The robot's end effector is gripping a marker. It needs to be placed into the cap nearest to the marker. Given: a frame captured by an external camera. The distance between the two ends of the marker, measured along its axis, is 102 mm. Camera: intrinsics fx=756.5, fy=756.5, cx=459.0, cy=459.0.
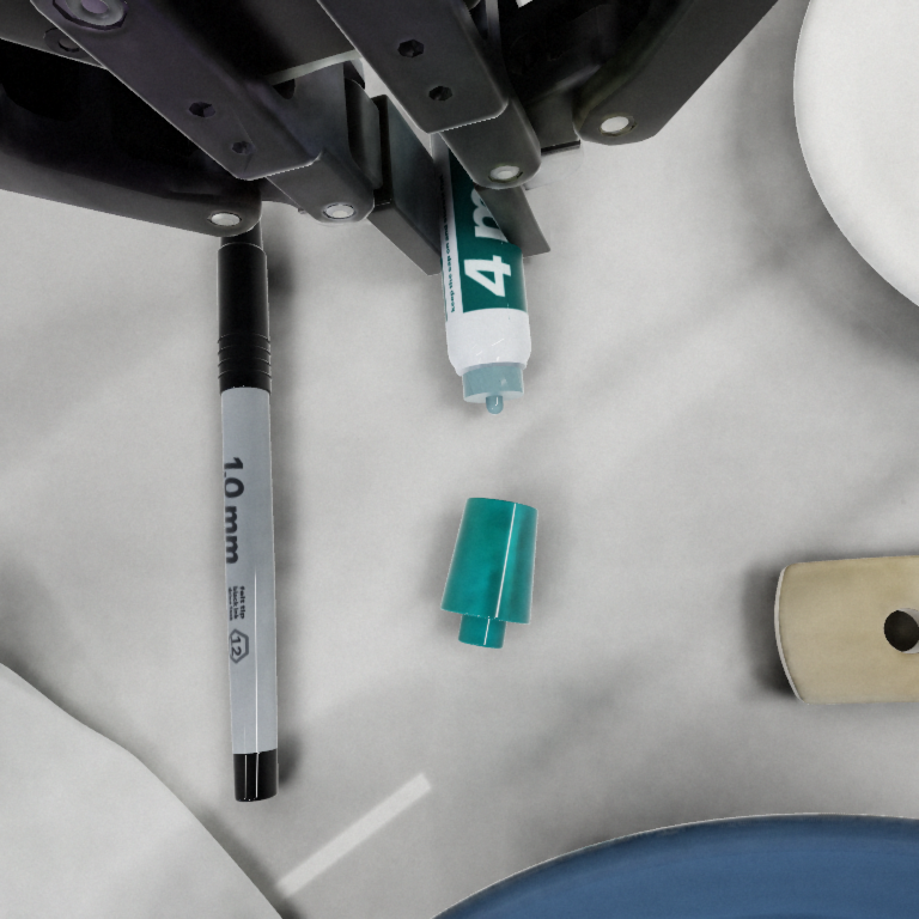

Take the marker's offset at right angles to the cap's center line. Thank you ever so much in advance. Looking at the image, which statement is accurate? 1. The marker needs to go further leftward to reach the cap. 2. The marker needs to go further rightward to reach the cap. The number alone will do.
2
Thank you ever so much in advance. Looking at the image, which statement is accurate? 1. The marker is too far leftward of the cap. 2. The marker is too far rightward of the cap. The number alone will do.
1
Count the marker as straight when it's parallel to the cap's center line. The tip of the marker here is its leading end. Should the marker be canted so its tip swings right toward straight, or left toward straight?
Left
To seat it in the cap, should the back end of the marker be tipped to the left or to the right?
right
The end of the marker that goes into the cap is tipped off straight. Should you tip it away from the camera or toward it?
toward
